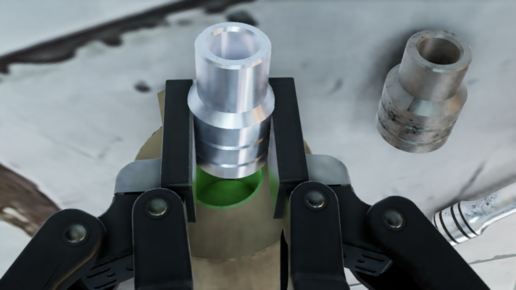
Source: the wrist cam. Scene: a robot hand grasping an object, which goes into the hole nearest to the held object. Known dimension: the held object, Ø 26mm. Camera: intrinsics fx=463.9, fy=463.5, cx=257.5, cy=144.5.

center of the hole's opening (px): (222, 172)
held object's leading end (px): (230, 148)
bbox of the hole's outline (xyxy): [184, 142, 261, 206]
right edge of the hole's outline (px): (261, 167)
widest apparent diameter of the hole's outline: 77 px
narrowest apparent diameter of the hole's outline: 63 px
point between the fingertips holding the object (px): (229, 98)
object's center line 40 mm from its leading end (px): (233, 49)
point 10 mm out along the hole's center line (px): (220, 155)
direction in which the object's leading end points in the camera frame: [-0.06, 0.66, 0.75]
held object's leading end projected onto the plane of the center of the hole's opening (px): (233, 170)
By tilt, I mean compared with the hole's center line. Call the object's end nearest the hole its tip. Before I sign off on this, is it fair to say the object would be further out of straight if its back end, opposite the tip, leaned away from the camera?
Yes
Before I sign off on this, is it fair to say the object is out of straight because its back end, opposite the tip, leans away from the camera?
Yes
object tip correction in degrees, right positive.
5
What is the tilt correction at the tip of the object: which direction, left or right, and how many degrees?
Right, 5°
